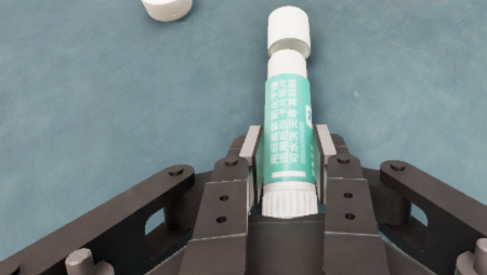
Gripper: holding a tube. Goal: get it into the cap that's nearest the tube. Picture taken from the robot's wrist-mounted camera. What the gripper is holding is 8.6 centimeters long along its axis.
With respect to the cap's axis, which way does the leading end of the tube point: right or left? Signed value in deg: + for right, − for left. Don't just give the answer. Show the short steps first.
Leading end at [287, 59]
50 mm back along its center line: [288, 142]
If it were straight, that would be at [289, 141]
The difference has a component of 1.0 px left
At about 2.04 px/mm, that's 1.0 / 2.04 = 0.5 mm
Its back end leans asin(0.5 / 50) = 1° that way, so its leading end points right
Answer: +1

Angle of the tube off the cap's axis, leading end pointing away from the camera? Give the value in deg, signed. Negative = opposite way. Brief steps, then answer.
If it were straight, the tube would be seen about 53° from end-on
It's seen about 55° from end-on
Its back end leans 55 - 53 = 2° farther from the camera, so its leading end points closer to the camera
Answer: -2

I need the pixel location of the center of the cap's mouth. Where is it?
[289, 52]

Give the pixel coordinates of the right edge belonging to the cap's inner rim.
[308, 51]

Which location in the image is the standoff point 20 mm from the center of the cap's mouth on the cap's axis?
[290, 80]

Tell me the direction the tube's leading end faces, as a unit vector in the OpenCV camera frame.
[-0.03, -0.88, 0.47]

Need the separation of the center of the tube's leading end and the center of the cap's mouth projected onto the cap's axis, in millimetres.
6.6 mm

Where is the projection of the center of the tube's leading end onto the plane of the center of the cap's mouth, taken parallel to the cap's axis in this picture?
[286, 50]

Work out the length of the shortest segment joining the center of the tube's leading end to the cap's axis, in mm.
2.5 mm

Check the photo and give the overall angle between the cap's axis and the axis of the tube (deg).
2 deg
